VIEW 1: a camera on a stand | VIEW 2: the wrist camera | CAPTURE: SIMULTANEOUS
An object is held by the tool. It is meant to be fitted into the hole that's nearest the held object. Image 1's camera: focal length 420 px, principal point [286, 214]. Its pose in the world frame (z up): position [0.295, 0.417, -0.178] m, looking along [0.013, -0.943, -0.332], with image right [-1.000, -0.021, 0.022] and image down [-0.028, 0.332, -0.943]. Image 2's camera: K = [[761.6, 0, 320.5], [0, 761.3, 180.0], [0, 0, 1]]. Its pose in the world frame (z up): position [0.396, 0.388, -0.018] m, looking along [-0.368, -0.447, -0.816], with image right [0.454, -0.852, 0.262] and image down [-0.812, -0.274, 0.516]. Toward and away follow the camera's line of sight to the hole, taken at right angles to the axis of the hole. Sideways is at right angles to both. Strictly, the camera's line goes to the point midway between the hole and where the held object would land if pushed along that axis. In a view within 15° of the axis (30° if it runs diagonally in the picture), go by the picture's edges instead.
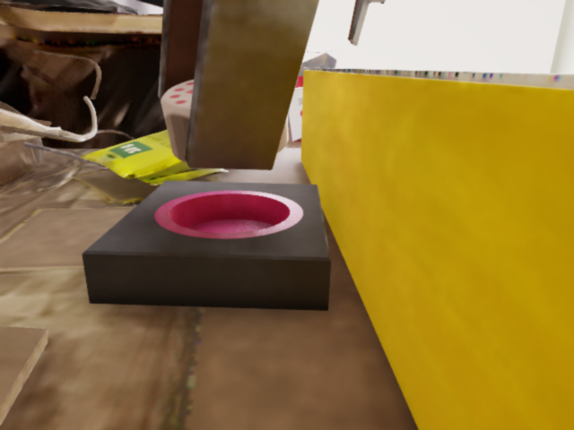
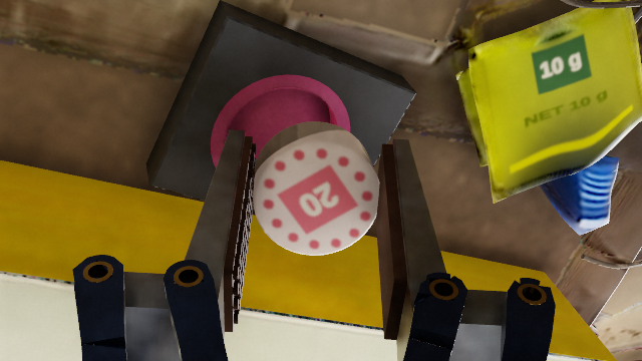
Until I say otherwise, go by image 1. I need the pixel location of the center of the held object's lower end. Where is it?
[230, 141]

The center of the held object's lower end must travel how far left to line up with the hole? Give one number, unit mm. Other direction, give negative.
+0.5

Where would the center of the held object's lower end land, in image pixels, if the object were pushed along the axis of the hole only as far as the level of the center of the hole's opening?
[232, 205]

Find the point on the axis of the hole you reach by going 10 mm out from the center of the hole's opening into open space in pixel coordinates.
[229, 178]

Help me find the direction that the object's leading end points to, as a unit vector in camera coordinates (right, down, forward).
[0.05, 0.84, 0.54]

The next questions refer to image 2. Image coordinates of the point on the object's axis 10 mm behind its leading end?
[316, 191]

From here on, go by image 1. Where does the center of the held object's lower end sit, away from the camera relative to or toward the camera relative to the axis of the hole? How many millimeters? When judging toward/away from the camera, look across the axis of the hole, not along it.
5.1 mm away

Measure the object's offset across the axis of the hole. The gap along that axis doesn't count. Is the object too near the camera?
No

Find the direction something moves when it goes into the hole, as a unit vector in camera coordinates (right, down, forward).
[-0.02, 0.94, 0.33]

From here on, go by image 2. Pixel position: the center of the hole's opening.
[282, 140]

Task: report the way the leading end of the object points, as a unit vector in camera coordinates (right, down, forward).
[-0.09, -0.38, 0.92]

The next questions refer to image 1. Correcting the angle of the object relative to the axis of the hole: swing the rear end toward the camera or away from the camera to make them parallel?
Away

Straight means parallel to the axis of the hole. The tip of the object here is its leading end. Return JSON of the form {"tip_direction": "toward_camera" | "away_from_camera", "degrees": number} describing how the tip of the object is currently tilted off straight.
{"tip_direction": "away_from_camera", "degrees": 13}

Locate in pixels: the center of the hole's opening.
[230, 210]

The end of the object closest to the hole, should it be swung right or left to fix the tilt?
It should be swung left.

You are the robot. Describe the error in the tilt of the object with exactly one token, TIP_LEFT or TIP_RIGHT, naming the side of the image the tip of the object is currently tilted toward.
TIP_RIGHT

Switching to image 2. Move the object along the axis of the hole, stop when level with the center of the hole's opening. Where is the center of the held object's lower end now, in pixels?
[296, 145]

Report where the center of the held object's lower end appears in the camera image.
[313, 178]

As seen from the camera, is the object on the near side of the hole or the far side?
far
